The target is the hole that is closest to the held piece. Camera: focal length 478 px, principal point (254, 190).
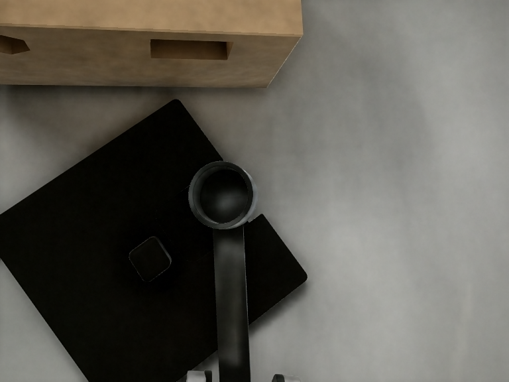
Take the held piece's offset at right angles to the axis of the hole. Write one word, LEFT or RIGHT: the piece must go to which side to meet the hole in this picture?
LEFT

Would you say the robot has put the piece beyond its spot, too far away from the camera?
Yes

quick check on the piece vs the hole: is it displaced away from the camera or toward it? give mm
away from the camera, 4.2 mm

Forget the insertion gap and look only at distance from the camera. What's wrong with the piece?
Too far from the camera.
